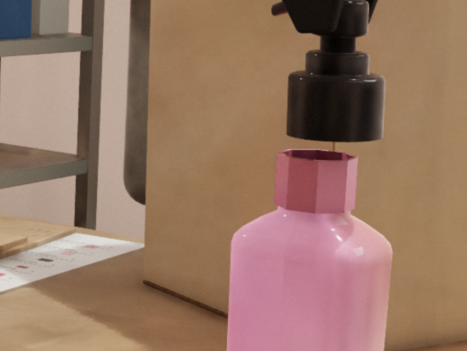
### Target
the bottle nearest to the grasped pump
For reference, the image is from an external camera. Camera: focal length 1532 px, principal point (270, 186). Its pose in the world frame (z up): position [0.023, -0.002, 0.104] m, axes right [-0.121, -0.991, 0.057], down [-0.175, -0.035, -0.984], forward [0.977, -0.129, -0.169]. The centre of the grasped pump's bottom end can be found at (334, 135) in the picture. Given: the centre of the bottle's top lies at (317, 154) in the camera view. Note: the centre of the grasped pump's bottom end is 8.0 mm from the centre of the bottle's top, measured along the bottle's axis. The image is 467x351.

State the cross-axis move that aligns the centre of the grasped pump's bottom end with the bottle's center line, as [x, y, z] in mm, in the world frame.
[4.0, 5.1, 0.0]
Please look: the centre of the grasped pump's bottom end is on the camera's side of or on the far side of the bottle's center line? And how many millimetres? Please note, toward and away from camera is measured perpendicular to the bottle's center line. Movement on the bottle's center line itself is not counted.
Hard to tell from this view: somewhere between 10 mm to the camera's side and 1 mm to the far side. I'd look again from closer, or from another side.
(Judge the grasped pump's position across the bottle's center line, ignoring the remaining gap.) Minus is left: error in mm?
6 mm
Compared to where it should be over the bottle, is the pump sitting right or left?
right
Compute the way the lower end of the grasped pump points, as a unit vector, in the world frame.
[-0.01, -0.03, -1.00]
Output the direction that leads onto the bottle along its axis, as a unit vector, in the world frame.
[0.00, 0.00, -1.00]
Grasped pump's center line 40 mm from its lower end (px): (338, 25)
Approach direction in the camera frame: [-0.06, 0.98, 0.17]
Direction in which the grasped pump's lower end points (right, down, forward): [-0.03, 0.99, 0.17]
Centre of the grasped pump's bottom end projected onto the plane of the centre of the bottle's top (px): (333, 157)
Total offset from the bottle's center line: 6 mm
